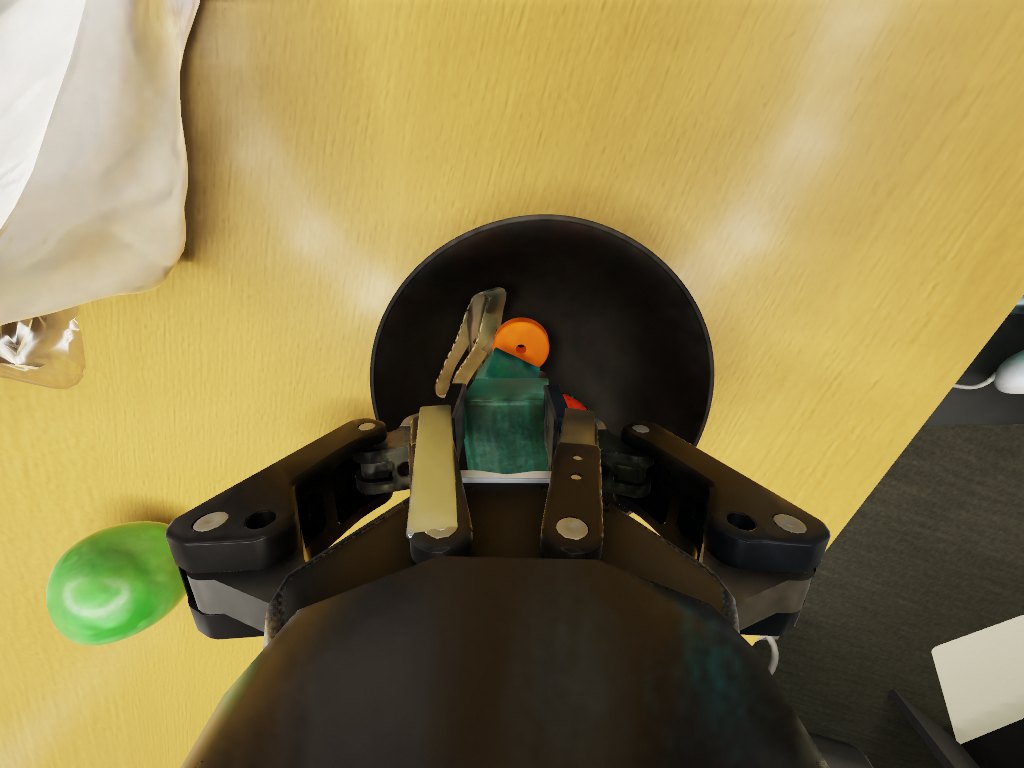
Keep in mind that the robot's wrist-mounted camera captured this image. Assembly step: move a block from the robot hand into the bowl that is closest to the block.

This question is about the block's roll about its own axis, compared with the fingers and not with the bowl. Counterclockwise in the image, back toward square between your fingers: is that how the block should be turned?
No

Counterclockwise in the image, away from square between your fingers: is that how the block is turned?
Yes

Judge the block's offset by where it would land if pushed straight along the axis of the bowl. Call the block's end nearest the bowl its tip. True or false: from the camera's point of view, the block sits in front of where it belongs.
False

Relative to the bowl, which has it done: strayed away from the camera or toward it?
away

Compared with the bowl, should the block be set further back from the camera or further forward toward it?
Further forward

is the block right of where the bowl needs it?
no

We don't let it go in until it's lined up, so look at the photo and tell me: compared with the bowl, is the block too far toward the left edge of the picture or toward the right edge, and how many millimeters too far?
Toward the left edge, 11 mm

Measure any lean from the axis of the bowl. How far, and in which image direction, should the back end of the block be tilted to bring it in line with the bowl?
3.3° to the right

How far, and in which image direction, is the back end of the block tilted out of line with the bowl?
3.3° to the left
